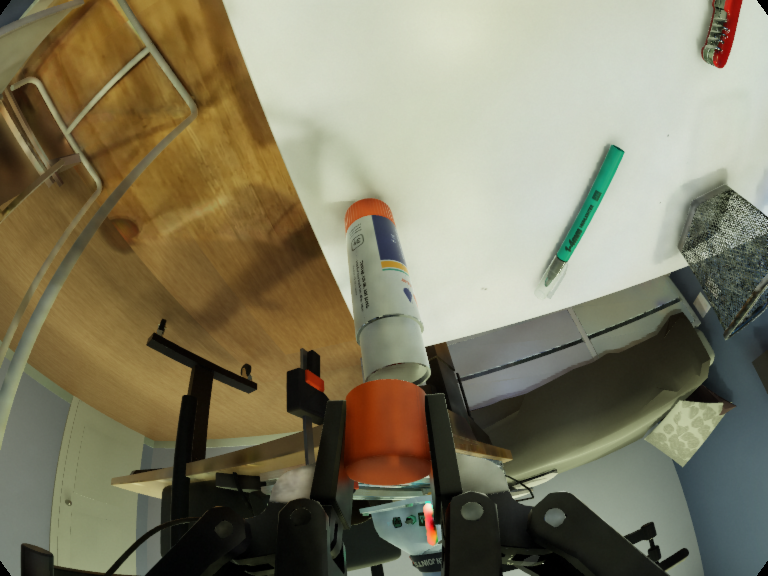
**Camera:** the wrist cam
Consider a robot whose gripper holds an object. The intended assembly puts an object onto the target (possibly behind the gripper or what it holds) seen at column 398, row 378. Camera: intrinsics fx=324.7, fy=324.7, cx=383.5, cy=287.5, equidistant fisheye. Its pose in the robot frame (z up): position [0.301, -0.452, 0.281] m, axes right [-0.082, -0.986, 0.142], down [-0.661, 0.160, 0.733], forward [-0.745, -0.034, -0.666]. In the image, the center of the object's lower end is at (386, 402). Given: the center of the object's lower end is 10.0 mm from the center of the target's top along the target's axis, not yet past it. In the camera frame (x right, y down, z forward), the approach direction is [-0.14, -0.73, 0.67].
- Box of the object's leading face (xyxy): [345, 378, 427, 422]
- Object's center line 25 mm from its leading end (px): (389, 471)
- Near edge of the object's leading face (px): (382, 378)
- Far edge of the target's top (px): (399, 391)
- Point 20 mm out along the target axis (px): (408, 431)
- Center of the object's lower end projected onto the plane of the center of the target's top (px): (382, 376)

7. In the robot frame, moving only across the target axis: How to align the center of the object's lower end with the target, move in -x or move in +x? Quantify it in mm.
-x, 3.7 mm

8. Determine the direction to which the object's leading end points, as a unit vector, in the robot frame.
[-0.20, -0.09, -0.97]

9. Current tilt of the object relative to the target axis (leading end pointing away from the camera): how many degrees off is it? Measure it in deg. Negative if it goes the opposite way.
12

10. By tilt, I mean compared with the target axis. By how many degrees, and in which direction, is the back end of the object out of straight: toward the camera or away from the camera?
12°, toward the camera

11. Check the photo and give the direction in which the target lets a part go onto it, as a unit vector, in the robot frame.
[0.00, 0.00, -1.00]

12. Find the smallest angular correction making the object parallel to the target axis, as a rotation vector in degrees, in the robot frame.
[5, -12, 0]

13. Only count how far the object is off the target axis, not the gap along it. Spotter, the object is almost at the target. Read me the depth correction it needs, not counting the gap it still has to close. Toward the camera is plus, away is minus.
-3.7 mm

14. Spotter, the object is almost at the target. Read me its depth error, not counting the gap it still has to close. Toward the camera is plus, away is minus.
+3.7 mm
